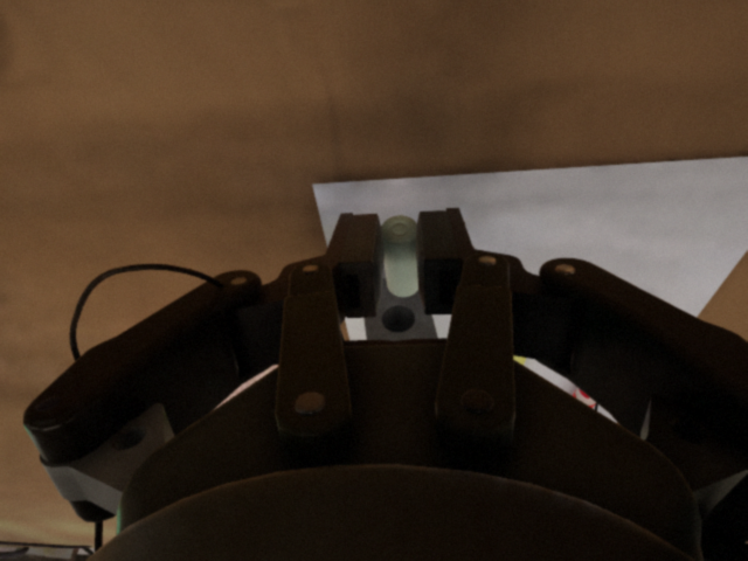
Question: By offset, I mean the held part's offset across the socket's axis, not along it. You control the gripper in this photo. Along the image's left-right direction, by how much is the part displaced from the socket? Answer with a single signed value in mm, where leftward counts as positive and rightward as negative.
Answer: -3.7 mm
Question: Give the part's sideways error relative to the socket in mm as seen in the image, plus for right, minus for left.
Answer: +3.7 mm
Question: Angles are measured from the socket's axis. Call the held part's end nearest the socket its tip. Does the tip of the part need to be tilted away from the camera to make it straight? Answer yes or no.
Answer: no
